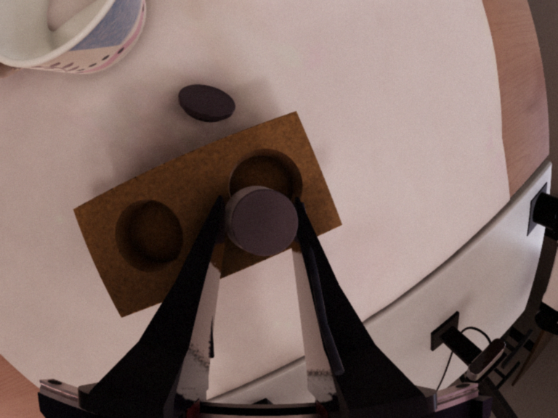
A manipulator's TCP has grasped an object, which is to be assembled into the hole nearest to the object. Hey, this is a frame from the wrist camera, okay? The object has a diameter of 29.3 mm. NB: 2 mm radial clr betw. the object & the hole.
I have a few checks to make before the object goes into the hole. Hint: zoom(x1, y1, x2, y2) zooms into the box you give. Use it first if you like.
zoom(100, 130, 360, 390)
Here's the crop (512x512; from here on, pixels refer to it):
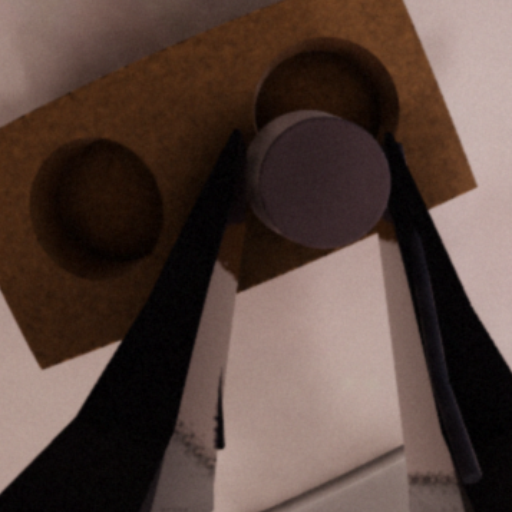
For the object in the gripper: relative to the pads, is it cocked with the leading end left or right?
left
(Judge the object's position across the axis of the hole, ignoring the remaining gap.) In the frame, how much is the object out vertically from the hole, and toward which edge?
14.8 mm, toward the bottom edge
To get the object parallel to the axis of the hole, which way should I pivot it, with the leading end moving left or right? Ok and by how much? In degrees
0 degrees
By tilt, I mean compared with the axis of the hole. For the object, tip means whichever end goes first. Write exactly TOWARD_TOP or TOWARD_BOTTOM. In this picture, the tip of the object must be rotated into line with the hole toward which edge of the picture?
TOWARD_TOP
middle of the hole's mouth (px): [327, 109]
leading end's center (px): [308, 175]
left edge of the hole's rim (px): [252, 109]
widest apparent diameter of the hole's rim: 147 px
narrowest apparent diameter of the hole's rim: 145 px
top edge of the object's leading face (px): [307, 110]
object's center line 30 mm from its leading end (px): [322, 181]
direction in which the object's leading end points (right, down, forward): [-0.16, 0.00, 0.99]
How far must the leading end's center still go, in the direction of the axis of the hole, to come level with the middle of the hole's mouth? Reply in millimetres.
Unclear when looking along the axis: probably 0 to 3 mm. A side view would settle it.
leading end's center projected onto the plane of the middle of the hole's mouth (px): [308, 175]
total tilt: 2 degrees
